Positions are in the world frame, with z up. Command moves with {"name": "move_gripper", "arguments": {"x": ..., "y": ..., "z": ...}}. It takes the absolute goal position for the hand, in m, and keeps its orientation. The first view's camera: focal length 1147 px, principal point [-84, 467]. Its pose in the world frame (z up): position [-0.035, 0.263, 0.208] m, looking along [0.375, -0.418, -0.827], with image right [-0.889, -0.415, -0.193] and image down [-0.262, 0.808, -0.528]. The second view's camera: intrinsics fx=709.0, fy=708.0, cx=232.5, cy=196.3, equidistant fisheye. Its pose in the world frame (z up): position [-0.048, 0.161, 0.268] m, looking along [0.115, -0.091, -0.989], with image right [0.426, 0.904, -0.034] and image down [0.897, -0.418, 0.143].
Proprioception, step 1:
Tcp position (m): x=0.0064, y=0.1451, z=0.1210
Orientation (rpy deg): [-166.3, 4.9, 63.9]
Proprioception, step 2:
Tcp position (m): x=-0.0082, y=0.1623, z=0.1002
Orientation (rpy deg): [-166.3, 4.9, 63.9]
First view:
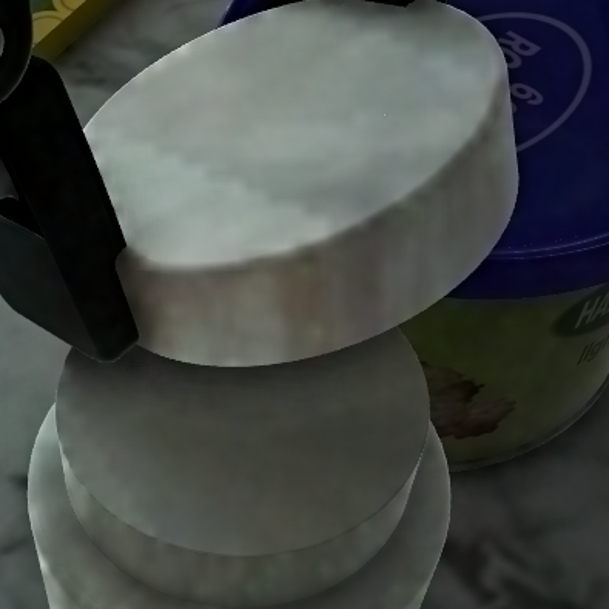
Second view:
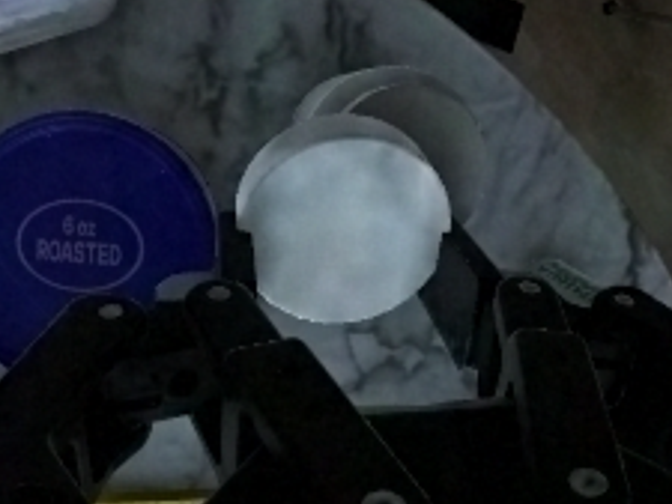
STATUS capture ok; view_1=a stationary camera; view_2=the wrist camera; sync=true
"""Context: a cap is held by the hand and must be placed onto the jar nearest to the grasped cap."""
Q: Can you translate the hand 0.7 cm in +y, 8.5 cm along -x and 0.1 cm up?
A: {"name": "move_gripper", "arguments": {"x": -0.0932, "y": 0.1693, "z": 0.1012}}
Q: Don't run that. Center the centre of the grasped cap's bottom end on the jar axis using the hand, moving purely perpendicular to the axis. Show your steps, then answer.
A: Now at x=-0.0082, y=0.1623, z=0.1002
Move by x=-0.0001, y=0.0205, z=0.0000
x: -0.0082 - 0.0001 = -0.0083
y: 0.1623 + 0.0205 = 0.1828
z: 0.1002 + 0.0000 = 0.1002
Answer: {"name": "move_gripper", "arguments": {"x": -0.0083, "y": 0.1828, "z": 0.1002}}
